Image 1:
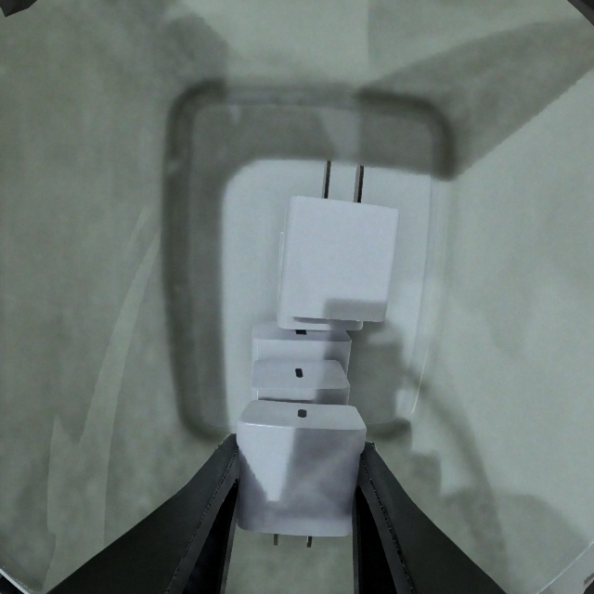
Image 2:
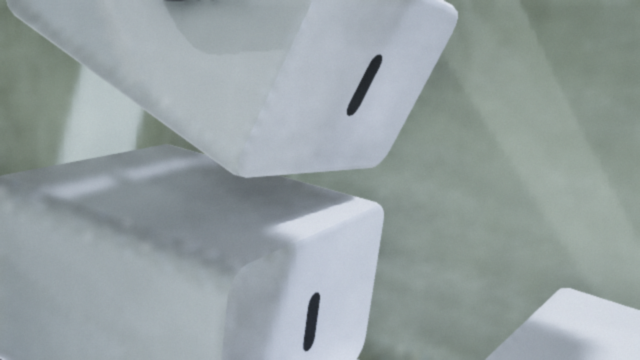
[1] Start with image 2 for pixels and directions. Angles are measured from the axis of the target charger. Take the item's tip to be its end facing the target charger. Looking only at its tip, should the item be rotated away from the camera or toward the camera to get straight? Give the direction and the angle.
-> Toward the camera, 6°
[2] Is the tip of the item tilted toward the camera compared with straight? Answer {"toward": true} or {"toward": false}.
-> {"toward": false}
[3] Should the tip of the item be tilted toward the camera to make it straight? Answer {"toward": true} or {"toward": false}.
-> {"toward": true}
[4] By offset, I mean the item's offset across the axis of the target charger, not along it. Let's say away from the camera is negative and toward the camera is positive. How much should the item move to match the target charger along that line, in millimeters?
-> +1 mm
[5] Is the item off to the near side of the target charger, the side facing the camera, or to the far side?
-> far
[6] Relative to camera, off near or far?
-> Far
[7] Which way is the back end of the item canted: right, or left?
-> It's canted right.
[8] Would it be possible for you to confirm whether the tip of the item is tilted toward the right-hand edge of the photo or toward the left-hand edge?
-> It is tilted toward the left-hand edge.
